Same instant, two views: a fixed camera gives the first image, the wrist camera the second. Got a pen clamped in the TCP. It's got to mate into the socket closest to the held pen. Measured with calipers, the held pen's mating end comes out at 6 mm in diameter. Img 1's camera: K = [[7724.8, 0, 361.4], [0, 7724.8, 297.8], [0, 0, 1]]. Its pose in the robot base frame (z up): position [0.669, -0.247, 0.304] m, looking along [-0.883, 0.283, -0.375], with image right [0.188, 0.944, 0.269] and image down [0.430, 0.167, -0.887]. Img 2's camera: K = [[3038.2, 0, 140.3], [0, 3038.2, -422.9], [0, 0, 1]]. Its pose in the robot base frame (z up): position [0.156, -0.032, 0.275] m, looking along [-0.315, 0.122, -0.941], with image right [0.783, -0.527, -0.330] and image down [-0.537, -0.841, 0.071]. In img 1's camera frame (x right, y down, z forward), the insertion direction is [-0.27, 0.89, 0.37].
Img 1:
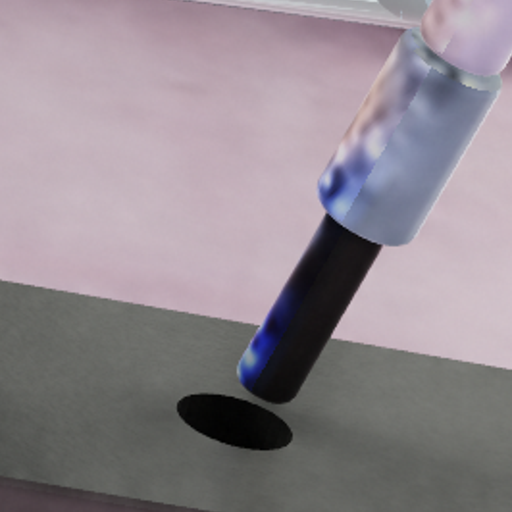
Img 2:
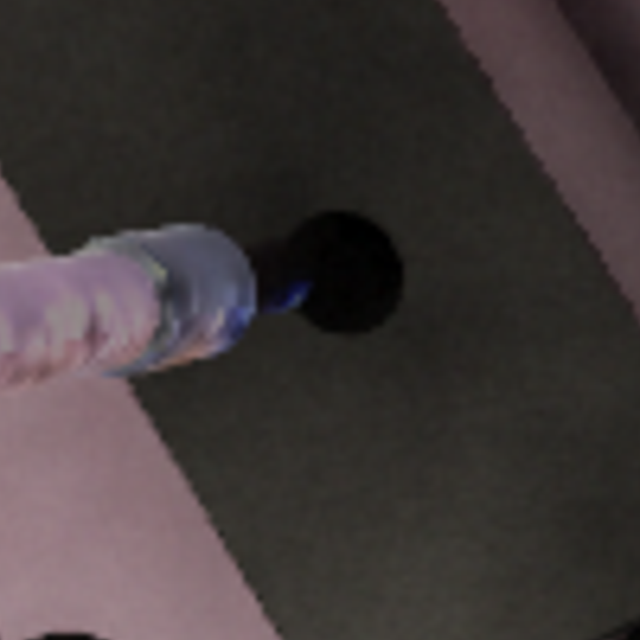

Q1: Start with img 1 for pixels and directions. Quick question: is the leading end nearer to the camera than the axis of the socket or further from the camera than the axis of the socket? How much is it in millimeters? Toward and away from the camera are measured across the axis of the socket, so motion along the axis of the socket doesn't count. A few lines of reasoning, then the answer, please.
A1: Img 1: leading end at [261, 389], socket at [234, 421]
Img 2: leading end at [283, 272], socket at [341, 273]
Let g be the gap along the axis, d the offset away from img 1's camera, and s the offset to the right in img 1
s ≈ 1.5 mm
In img 1 it looks 3.4 mm out along the axis: 0.92 g + 0.39 d = 3.4
In img 2 it looks 3.4 mm out along the axis: 0.39 g + 0.78 d - 0.49 s = 3.4
Solving: g = 1.8 mm, d = 4.4 mm
Answer: Further, 4.4 mm

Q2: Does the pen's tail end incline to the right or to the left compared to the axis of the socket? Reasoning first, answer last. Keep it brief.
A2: Leading end at [261, 389]
30 mm back along its center line: [418, 120]
If it were straight, that would be at [350, 92]
The difference has a component of 72.9 px to the right
At about 11.21 px/mm, that's 72.9 / 11.21 = 6.5 mm
Its tail end leans asin(6.5 / 30) = 13° that way, so its leading end points to the left
Answer: Right
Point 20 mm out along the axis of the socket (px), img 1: [293, 224]
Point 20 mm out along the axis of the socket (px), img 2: [273, 345]
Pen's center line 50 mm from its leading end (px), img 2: [38, 322]
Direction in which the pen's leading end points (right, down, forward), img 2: [0.39, 0.14, 0.91]
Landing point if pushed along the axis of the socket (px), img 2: [289, 266]
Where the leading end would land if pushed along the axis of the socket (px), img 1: [255, 408]
